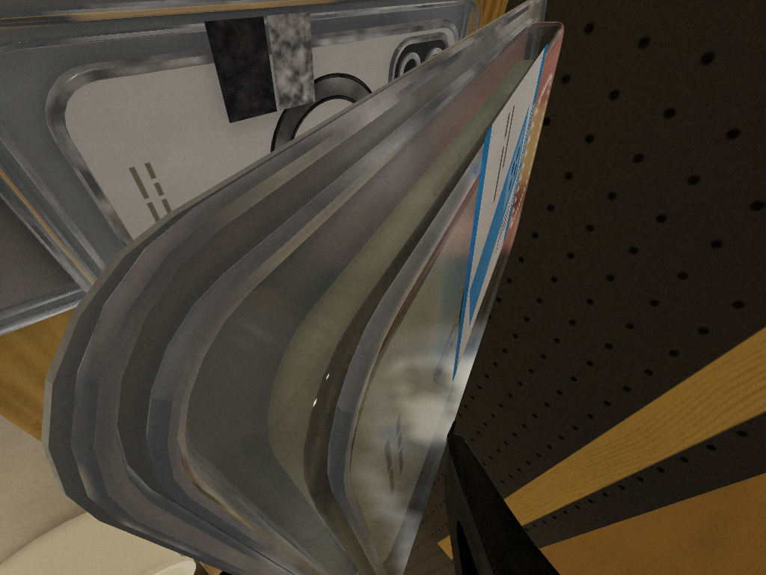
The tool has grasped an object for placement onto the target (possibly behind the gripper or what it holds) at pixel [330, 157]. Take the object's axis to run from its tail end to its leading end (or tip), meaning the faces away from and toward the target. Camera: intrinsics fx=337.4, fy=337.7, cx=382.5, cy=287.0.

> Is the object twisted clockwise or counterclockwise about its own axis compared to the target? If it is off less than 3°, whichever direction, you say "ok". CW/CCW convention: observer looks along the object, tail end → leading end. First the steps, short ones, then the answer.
Across its leading end, its midline runs from (453, 325) to (488, 21)
Matched to the target, that would run from (453, 326) to (489, 21)
So it's rolled about 1° counterclockwise
Answer: ok

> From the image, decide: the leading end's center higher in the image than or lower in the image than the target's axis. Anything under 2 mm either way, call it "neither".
higher

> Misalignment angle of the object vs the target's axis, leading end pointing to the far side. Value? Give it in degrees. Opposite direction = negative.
-9

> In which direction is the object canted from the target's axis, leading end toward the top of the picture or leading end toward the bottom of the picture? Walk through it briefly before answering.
Leading end at (465, 222)
10 mm back along its center line: (495, 227)
If it were straight, that would be at (490, 237)
The difference has a component of 11.2 px toward the top of the picture
At about 3.23 px/mm, that's 11.2 / 3.23 = 3.5 mm
Its tail end leans asin(3.5 / 10) = 20° that way, so its leading end points toward the bottom of the picture
Answer: down

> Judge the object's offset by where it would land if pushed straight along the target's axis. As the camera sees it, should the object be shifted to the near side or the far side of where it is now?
the near side

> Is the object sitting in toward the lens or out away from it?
out
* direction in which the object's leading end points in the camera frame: [-0.90, -0.25, 0.36]
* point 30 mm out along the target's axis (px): (383, 191)
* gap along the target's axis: 60.3 mm
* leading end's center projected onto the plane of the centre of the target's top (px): (348, 150)
